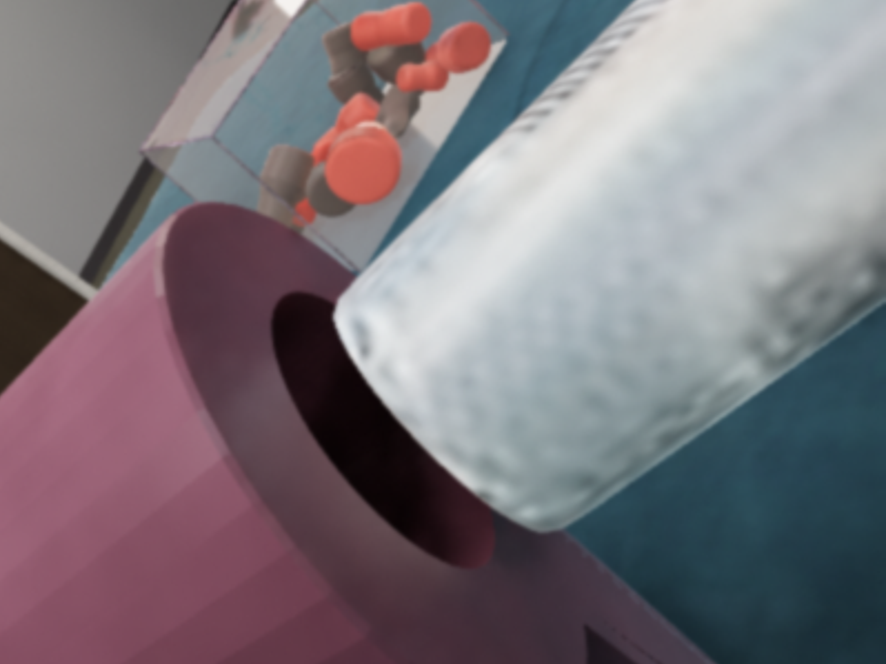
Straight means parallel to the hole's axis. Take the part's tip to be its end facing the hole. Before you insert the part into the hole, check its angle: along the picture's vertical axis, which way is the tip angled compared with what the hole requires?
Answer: Down
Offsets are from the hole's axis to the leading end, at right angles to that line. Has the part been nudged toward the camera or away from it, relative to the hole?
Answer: Away from it
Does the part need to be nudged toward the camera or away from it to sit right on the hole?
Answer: Toward it
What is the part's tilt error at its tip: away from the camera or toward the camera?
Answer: The tip is off by 7° toward the camera.
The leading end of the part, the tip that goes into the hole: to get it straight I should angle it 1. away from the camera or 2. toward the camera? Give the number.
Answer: 1
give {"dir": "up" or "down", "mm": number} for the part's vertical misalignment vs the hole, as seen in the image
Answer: {"dir": "down", "mm": 3.1}
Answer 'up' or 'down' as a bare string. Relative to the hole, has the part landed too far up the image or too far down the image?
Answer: down
